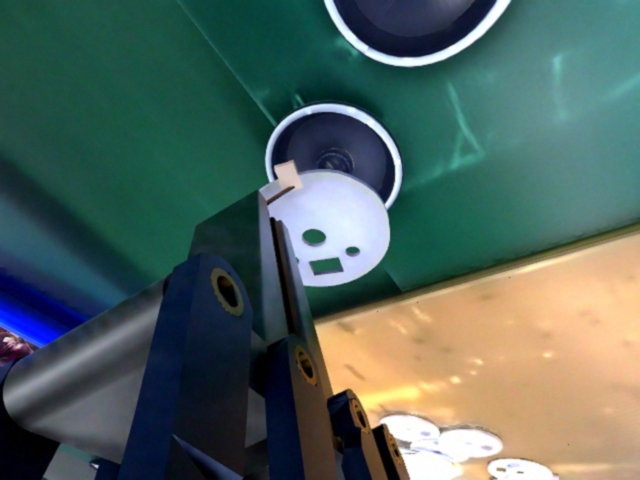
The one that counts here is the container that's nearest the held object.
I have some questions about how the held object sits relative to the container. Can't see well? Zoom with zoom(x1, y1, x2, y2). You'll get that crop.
zoom(170, 70, 480, 380)
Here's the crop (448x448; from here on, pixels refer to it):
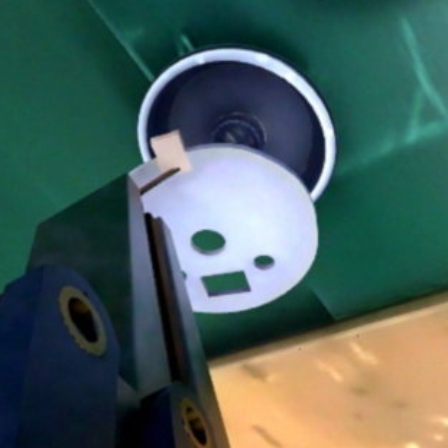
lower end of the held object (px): (204, 233)
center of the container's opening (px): (233, 150)
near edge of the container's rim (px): (264, 67)
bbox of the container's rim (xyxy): [147, 60, 324, 221]
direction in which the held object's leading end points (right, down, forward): [0.08, -0.70, 0.71]
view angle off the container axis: 32°
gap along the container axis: 5.10 cm
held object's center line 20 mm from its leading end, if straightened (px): (183, 289)
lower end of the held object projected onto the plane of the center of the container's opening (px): (242, 134)
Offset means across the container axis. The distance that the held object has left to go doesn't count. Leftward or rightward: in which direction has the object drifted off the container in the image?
Rightward
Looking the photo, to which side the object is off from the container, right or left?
Right
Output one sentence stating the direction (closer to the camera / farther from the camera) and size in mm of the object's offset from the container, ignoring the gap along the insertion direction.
The object is 6.5 mm closer to the camera.
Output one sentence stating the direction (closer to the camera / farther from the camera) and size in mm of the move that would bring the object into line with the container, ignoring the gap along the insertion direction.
Move it 6.5 mm farther from the camera.
